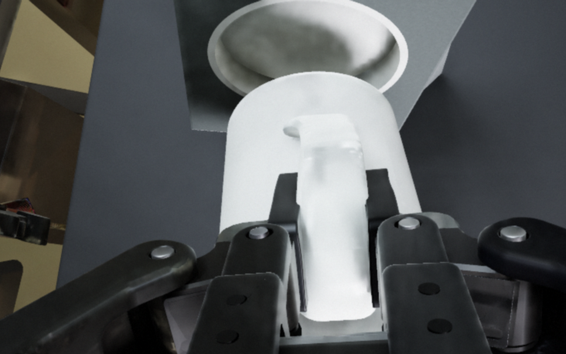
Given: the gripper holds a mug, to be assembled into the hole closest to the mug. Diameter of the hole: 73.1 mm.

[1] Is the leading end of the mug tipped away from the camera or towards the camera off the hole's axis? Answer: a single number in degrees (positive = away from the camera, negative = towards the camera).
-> 11
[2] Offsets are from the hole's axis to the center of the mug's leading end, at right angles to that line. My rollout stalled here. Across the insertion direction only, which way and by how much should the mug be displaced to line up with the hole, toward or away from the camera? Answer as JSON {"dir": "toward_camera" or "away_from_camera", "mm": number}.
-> {"dir": "toward_camera", "mm": 21.4}
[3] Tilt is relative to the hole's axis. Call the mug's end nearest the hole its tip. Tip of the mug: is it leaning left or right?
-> Left.
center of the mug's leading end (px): [310, 126]
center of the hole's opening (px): [306, 62]
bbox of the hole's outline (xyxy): [215, 0, 400, 107]
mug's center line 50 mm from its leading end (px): [320, 231]
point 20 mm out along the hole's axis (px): [305, 105]
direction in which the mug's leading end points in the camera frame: [-0.04, -0.84, 0.54]
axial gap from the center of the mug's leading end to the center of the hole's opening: 17.7 mm
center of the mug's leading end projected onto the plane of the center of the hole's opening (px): [311, 90]
